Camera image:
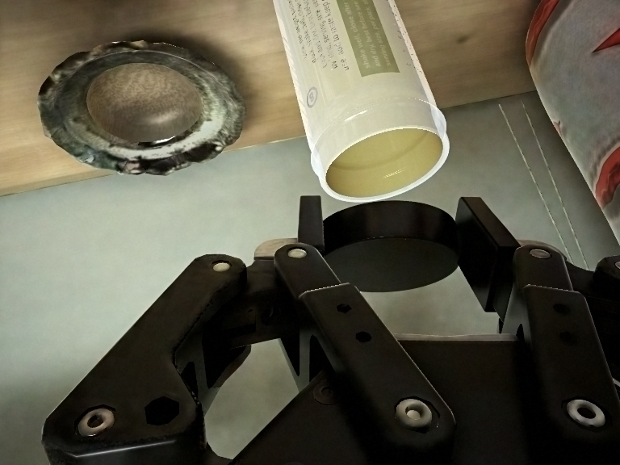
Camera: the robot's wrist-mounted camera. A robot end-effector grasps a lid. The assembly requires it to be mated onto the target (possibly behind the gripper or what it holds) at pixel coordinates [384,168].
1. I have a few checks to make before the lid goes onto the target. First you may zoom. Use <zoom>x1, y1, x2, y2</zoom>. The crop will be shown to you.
<zoom>190, 80, 480, 370</zoom>
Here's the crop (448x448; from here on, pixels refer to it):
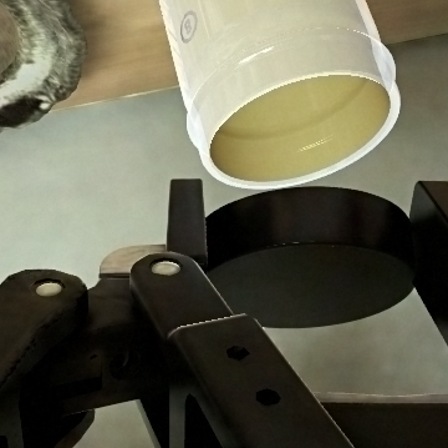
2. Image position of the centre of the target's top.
(300, 136)
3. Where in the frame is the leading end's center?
(299, 240)
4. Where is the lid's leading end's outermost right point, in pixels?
(411, 226)
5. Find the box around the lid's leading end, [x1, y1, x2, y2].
[191, 185, 411, 283]
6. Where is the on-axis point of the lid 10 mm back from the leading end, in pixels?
(302, 280)
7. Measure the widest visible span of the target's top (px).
211
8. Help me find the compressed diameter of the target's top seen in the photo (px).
105
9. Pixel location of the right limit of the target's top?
(403, 102)
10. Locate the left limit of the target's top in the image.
(203, 168)
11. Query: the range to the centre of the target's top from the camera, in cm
16.9 cm
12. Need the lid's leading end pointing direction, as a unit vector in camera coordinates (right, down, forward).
[0.00, -0.89, 0.45]
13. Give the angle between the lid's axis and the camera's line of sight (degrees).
64
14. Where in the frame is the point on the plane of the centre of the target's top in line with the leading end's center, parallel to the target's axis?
(280, 179)
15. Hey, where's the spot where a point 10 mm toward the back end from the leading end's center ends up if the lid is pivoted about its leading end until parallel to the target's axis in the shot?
(310, 279)
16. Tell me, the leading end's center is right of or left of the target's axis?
left
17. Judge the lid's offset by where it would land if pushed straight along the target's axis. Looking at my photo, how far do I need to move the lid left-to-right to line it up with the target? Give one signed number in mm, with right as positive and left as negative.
+7 mm
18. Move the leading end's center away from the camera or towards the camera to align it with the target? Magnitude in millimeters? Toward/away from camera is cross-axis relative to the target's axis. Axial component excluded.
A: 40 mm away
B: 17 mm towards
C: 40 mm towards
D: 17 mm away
B
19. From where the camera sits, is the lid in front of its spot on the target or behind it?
behind
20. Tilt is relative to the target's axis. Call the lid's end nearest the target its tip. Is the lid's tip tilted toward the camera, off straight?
No.
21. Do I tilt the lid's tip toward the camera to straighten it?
Yes.
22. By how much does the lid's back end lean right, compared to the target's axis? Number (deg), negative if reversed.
-11
